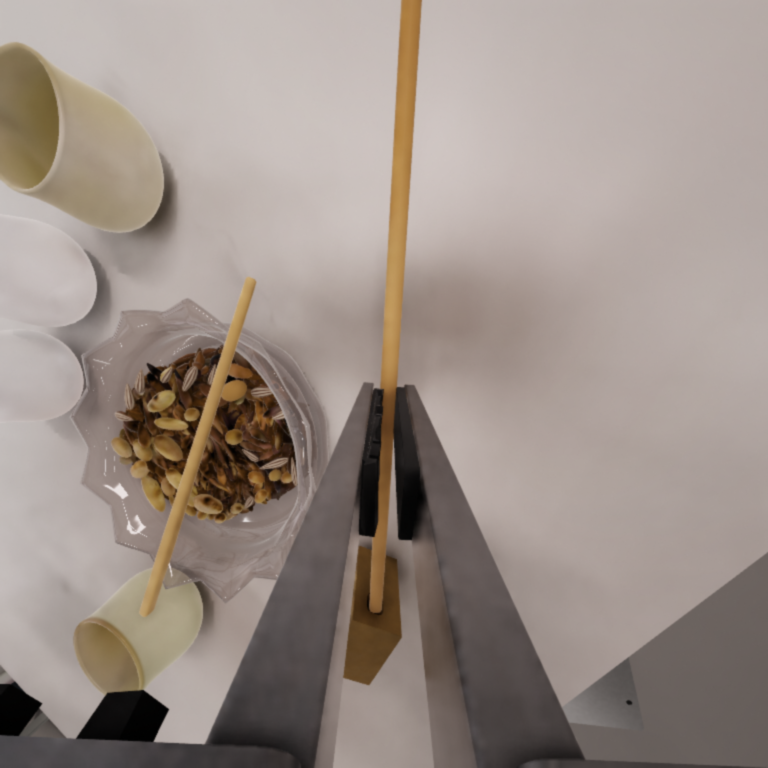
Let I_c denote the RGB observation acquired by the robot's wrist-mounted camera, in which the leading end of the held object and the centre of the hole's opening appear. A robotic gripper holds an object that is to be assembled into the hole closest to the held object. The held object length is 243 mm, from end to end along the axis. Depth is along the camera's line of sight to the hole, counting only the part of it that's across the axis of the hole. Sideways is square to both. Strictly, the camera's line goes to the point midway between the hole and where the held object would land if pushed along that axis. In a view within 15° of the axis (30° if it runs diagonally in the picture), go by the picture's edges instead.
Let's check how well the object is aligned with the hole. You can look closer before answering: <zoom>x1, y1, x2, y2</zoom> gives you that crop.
<zoom>340, 570, 440, 670</zoom>
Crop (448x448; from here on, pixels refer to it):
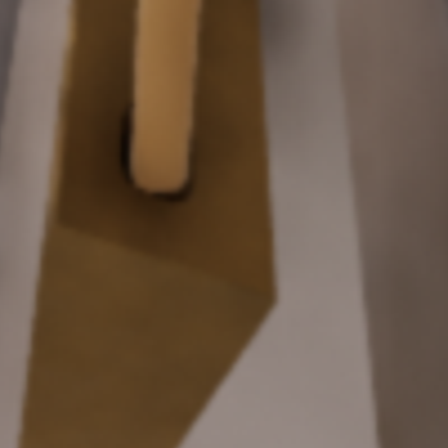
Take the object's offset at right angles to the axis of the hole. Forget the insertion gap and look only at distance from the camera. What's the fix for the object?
Move it away from the camera.
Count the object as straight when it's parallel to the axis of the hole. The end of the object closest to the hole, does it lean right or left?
It leans right.
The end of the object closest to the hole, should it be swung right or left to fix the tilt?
It should be swung left.
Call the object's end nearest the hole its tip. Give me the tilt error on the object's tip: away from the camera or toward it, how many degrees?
Away from the camera, 16.2°
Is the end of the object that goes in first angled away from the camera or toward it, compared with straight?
away
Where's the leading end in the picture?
(159, 162)
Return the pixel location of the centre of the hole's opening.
(158, 150)
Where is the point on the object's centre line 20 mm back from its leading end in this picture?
(165, 54)
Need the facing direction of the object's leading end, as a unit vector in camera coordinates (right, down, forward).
[-0.05, 0.94, 0.34]
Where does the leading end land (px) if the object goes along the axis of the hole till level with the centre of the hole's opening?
(152, 173)
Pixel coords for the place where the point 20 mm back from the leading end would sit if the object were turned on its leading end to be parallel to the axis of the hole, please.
(228, 50)
